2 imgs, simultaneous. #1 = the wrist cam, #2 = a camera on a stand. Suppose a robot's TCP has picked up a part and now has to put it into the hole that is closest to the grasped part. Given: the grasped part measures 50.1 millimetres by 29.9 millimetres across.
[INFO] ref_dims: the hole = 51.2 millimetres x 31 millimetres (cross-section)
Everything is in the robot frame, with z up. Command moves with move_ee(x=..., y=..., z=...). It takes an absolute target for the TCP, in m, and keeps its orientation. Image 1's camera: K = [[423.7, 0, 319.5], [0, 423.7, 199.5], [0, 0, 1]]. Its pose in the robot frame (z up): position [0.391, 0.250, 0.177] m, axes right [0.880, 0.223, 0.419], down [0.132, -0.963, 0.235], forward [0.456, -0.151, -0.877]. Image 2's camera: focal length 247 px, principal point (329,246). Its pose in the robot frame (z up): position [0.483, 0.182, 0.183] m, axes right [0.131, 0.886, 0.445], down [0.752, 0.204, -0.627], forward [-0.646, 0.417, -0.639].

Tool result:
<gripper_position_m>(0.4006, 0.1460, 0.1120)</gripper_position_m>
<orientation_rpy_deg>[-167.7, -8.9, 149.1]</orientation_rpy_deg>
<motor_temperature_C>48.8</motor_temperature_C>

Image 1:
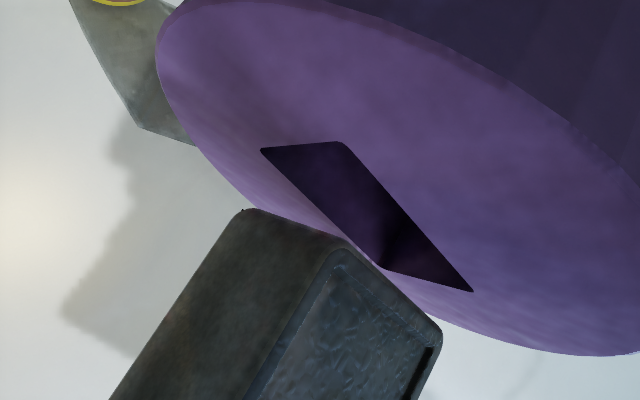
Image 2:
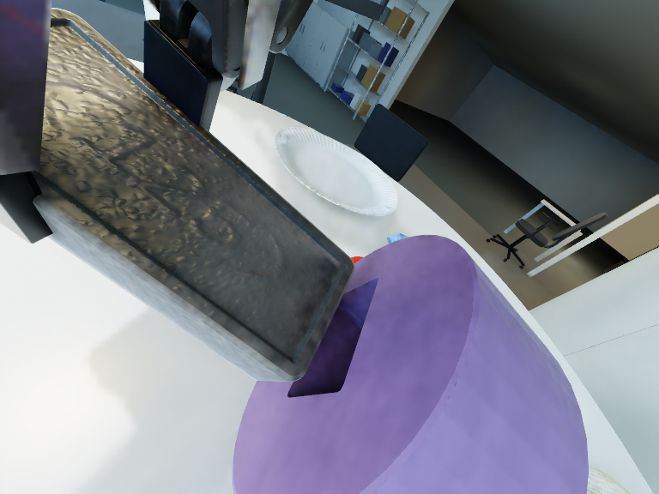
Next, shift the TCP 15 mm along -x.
move_ee(x=0.3856, y=0.1460, z=0.1120)

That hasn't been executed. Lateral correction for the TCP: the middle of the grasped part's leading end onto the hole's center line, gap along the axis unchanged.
move_ee(x=0.3975, y=0.1480, z=0.1123)

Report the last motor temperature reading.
48.8 C
